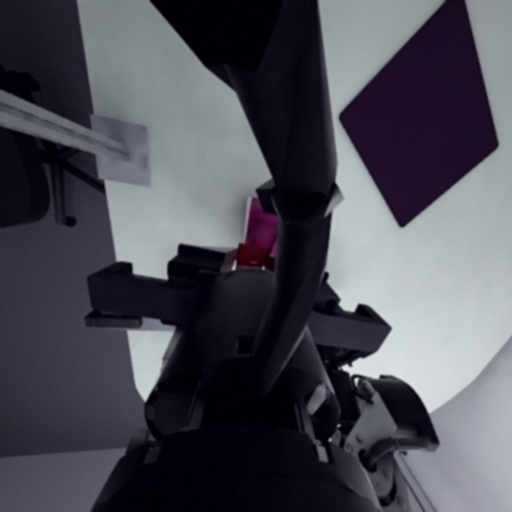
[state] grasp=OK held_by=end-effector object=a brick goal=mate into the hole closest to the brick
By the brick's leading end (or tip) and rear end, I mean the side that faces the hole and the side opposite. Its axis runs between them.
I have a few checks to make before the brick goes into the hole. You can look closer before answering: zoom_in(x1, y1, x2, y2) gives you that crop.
zoom_in(210, 190, 310, 290)
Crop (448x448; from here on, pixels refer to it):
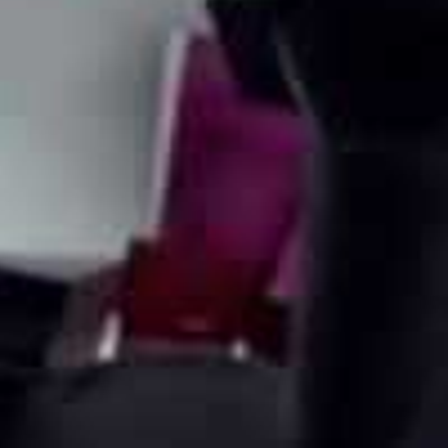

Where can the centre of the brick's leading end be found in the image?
(180, 294)

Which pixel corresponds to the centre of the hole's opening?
(239, 219)

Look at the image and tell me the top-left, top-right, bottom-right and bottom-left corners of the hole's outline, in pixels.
(201, 126), (322, 148), (269, 292), (173, 275)

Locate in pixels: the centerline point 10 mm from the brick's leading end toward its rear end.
(175, 327)

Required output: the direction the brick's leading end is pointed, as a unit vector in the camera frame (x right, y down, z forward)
[0.13, -0.92, 0.38]

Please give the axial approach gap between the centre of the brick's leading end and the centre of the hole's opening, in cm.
3.10

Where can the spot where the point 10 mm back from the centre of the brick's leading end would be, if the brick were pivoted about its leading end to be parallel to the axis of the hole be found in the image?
(175, 322)

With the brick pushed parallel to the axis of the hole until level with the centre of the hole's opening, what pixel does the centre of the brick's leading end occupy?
(192, 215)

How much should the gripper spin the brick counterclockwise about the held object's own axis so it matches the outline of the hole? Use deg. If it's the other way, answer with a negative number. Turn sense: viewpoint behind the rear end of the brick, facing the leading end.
1

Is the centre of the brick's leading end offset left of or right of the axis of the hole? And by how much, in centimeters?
1.45 cm left

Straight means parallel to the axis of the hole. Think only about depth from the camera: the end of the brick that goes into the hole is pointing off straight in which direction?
Toward the camera

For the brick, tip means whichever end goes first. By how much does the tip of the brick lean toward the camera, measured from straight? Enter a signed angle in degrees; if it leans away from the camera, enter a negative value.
15°
